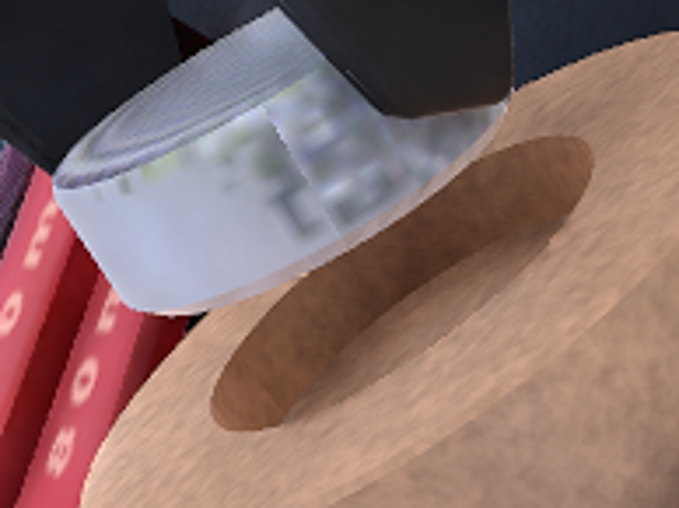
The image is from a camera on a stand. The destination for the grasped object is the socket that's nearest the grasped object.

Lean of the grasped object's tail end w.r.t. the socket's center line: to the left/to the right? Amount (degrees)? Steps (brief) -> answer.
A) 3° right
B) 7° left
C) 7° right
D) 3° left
Leading end at (319, 202)
10 mm back along its center line: (262, 98)
If it were straight, that would be at (249, 106)
The difference has a component of 15.4 px to the right
At about 12.38 px/mm, that's 15.4 / 12.38 = 1.2 mm
Its tail end leans asin(1.2 / 10) = 7° that way, so its leading end points to the left
So: C

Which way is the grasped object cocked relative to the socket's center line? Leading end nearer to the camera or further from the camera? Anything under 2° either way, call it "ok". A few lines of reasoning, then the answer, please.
If it were straight, the grasped object would be seen about 77° from end-on
It's seen about 76° from end-on
Its tail end leans 77 - 76 = 1° nearer to the camera, so its leading end points further from the camera
So: ok

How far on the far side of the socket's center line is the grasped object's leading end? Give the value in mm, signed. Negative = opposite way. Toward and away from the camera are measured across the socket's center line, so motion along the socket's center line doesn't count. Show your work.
Leading end at (319, 202), socket at (392, 280)
Gap along the axis ≈ 8.7 mm
Pushed straight in, it lands at (378, 283)
Its miss has a component of 5.9 px further from the camera
Scale that way ≈ 3.39 px/mm
Offset = 5.9 / 3.39 = 1.7 mm
So: +1.7
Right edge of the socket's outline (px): (584, 138)
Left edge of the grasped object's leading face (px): (128, 313)
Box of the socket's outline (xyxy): [210, 135, 594, 432]
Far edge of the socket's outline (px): (356, 233)
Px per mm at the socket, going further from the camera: 3.4
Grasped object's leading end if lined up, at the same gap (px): (332, 198)
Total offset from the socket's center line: 2.0 mm
